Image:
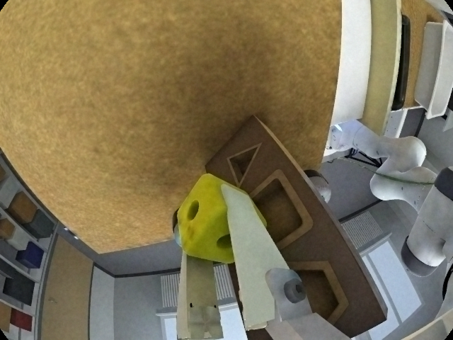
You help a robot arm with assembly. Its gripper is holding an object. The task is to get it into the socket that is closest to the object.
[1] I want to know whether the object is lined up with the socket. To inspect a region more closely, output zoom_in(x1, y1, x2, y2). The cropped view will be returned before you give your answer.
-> zoom_in(190, 150, 360, 320)
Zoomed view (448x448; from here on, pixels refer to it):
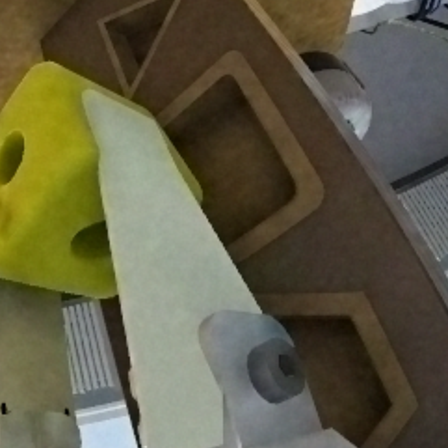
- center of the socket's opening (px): (200, 175)
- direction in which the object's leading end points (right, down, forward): [0.77, 0.42, 0.48]
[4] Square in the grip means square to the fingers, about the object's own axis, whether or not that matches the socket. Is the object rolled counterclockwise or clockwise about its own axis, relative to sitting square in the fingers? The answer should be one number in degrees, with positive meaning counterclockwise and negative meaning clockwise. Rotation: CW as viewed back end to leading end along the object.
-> 12
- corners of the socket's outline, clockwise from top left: (124, 160), (229, 69), (301, 193), (166, 285)
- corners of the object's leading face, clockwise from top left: (152, 110), (214, 201), (114, 304), (76, 204)
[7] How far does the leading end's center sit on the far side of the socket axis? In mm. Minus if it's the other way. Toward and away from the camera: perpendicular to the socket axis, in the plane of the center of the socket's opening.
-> 9
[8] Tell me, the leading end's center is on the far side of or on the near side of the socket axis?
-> far side
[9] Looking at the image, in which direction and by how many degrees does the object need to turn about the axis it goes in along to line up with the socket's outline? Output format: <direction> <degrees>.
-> clockwise 11
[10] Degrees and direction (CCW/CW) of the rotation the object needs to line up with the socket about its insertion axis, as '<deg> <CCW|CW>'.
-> 11 CW
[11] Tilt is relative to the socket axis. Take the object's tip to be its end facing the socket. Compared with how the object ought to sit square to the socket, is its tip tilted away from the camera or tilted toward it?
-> Toward it
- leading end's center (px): (134, 204)
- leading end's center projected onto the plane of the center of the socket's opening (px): (157, 211)
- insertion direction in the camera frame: [0.72, 0.41, 0.56]
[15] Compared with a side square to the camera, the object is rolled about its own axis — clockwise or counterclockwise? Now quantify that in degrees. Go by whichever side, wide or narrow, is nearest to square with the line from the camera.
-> 32° clockwise
